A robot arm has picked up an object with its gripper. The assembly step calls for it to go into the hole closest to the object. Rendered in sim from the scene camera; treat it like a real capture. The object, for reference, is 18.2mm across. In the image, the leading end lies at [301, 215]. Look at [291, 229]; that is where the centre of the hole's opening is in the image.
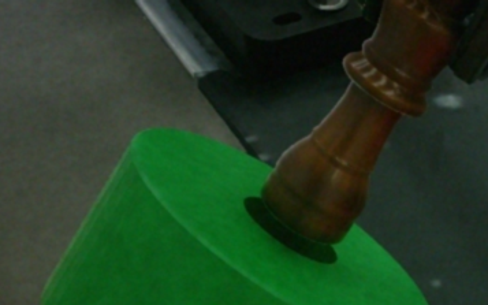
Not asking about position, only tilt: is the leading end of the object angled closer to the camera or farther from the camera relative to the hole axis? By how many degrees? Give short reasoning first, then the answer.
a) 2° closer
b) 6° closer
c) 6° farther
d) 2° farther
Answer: If it were straight, the object would be seen about 74° from end-on
It's seen about 68° from end-on
Its tail end leans 74 - 68 = 6° closer to the camera, so its leading end points farther from the camera
Answer: c

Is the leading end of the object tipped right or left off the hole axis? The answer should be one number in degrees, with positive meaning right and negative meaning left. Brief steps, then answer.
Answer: Leading end at [301, 215]
30 mm back along its center line: [387, 82]
If it were straight, that would be at [391, 81]
The difference has a component of 2.9 px left
At about 5.64 px/mm, that's 2.9 / 5.64 = 0.5 mm
Its tail end leans asin(0.5 / 30) = 1° that way, so its leading end points right
Answer: +1

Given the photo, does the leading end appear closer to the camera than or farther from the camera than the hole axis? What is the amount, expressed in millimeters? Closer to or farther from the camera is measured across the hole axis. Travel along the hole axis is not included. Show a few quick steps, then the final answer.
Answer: Leading end at [301, 215], hole at [291, 229]
Gap along the axis ≈ 5.1 mm
Pushed straight in, it lands at [286, 236]
Its miss has a component of 8.2 px closer to the camera
Scale that way ≈ 1.52 px/mm
Offset = 8.2 / 1.52 = 5.4 mm
Answer: closer, 5.4 mm

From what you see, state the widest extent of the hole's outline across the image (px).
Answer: 111 px

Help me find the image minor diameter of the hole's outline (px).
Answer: 32 px

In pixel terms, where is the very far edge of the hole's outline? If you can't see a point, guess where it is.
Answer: [299, 217]

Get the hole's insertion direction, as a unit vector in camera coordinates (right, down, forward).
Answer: [-0.55, 0.78, 0.29]

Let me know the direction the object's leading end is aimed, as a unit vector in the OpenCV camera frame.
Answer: [-0.52, 0.76, 0.39]

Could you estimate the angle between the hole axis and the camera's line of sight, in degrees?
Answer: 73°

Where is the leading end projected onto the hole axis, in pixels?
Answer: [305, 208]
